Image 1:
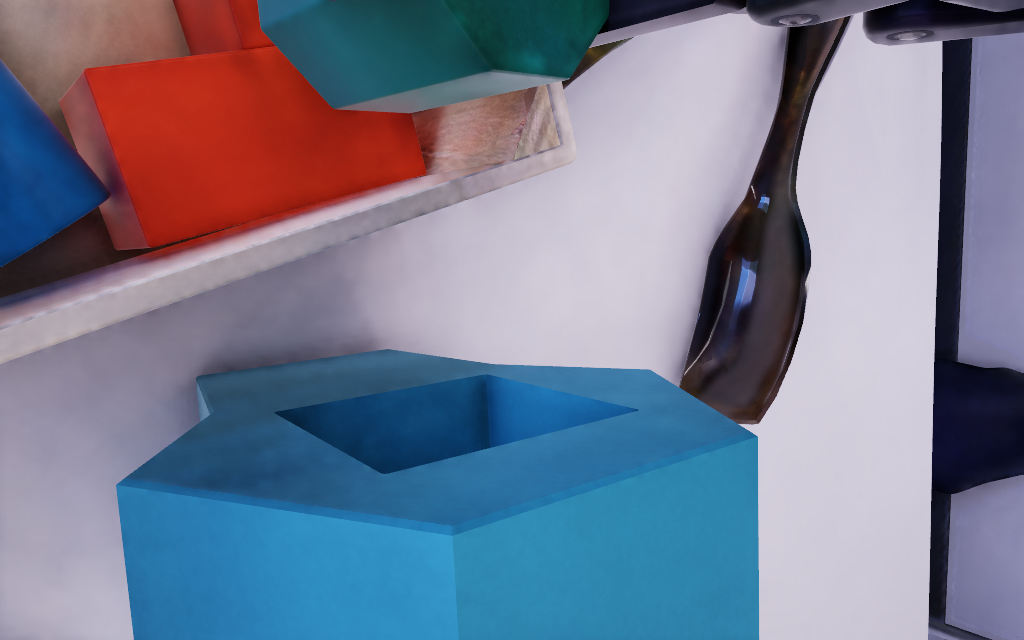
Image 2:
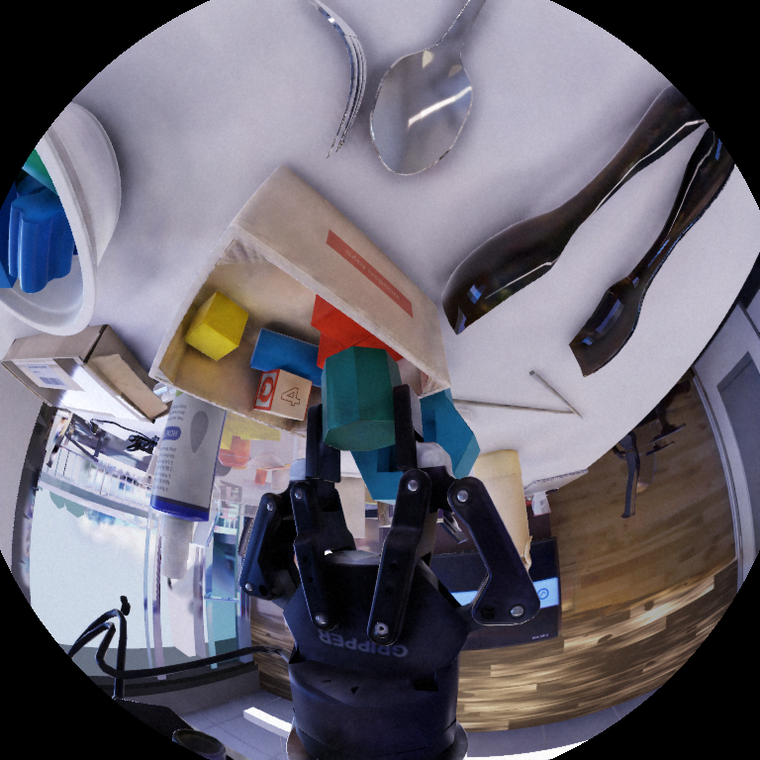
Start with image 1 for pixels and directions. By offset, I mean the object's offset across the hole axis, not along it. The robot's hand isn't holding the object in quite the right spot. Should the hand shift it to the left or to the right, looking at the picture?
It should shift it to the left.
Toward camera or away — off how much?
1.3 mm away from the camera.
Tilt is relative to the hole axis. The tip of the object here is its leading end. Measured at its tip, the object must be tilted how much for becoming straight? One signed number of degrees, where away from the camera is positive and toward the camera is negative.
-3°
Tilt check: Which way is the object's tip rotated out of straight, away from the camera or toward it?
The tip is rotated 3° away from the camera.
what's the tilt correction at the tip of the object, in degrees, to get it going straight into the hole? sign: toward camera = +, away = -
+3°
